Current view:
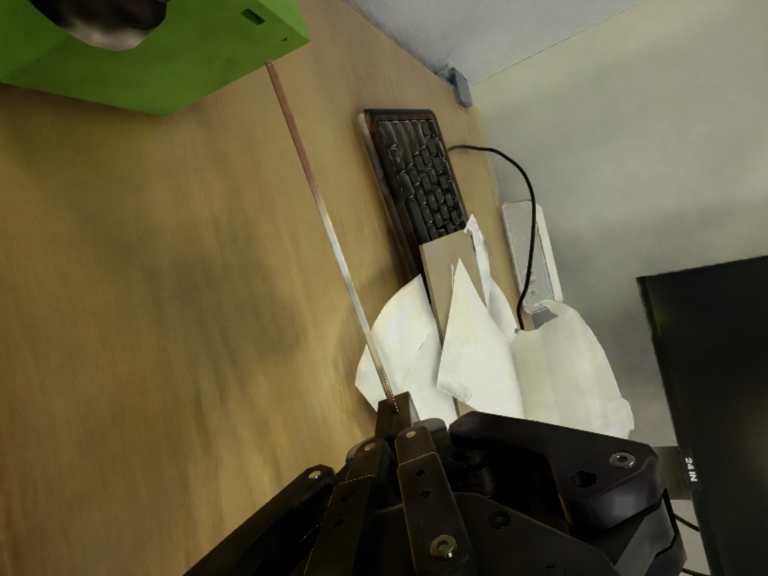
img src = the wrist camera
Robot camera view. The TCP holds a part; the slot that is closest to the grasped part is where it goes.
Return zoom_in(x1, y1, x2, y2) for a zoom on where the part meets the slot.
zoom_in(140, 0, 380, 240)
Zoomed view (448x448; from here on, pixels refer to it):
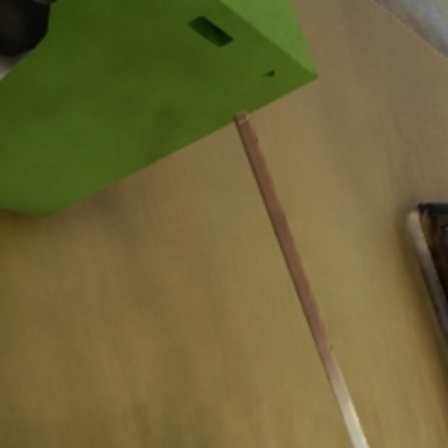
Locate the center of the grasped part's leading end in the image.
(241, 119)
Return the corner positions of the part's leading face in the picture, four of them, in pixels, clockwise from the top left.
(230, 110), (245, 105), (252, 127), (238, 132)
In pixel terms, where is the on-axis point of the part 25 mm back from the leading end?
(287, 246)
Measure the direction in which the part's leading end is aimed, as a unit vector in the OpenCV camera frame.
[-0.33, -0.93, -0.15]
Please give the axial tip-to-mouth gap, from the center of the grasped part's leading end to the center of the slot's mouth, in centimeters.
1.49
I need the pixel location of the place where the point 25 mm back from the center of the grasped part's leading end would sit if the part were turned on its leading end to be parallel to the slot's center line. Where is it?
(287, 245)
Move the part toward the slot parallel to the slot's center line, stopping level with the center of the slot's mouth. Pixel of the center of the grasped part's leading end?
(213, 41)
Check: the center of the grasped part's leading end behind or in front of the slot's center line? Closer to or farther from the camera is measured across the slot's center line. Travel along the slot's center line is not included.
Behind
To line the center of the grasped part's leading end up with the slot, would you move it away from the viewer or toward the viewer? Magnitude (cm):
0.33 cm toward
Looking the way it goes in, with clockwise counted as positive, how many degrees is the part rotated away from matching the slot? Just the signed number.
+22
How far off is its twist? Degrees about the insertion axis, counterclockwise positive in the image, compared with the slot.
-22
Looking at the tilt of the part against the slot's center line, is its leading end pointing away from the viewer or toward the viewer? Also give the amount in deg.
1 degree toward
